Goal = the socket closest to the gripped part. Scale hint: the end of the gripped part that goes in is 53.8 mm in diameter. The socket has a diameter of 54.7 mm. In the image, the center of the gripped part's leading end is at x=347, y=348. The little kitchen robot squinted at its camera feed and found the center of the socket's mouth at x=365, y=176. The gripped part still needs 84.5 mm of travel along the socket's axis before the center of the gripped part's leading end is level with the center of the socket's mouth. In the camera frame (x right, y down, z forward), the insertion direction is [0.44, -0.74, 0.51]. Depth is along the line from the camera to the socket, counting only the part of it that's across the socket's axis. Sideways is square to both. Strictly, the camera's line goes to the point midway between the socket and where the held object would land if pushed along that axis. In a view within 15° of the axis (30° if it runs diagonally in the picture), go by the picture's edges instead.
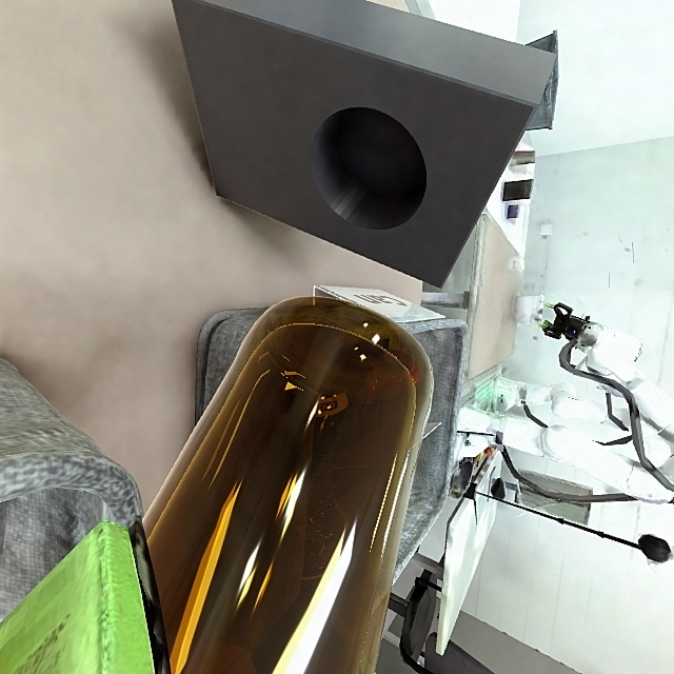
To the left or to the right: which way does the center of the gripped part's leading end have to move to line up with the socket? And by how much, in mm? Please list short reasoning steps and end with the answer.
Leading end at x=347, y=348, socket at x=365, y=176
Gap along the axis ≈ 84.5 mm
Pushed straight in, it lands at x=432, y=196
Its miss has a component of 66.7 px to the right
Scale that way ≈ 2.34 px/mm
Offset = 66.7 / 2.34 = 28.5 mm
So: left, 28.5 mm
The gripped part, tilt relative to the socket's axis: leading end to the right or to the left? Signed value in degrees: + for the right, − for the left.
-7
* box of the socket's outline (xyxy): [310, 107, 426, 229]
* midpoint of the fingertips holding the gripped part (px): x=202, y=589
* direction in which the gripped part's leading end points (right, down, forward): [0.33, -0.79, 0.52]
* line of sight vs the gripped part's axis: 60°
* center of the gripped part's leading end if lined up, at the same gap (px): x=259, y=311
